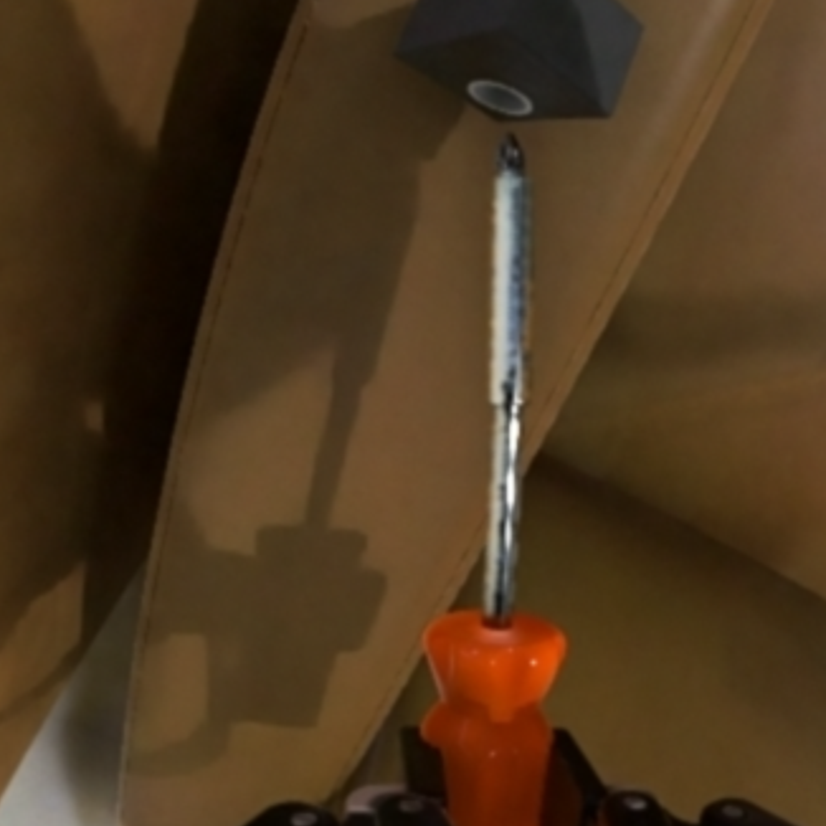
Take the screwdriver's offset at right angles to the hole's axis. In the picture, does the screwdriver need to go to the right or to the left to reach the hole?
It needs to go to the left.

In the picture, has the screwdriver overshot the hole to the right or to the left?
It has overshot to the right.

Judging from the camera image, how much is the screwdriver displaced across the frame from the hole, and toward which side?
4 mm toward the right

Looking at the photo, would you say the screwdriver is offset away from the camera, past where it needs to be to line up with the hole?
Yes

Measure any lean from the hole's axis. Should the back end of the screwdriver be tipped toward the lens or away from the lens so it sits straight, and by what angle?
Away from the lens, 2°

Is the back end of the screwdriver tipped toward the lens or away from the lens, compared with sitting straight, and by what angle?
Toward the lens, 2°

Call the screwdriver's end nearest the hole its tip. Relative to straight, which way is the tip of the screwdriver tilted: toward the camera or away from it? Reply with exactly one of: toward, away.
away

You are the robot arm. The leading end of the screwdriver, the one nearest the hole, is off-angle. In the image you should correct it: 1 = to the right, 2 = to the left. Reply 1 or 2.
1

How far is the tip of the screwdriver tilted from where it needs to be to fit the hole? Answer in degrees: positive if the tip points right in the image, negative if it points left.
-19°

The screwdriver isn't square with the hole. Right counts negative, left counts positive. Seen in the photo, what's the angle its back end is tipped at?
-19°
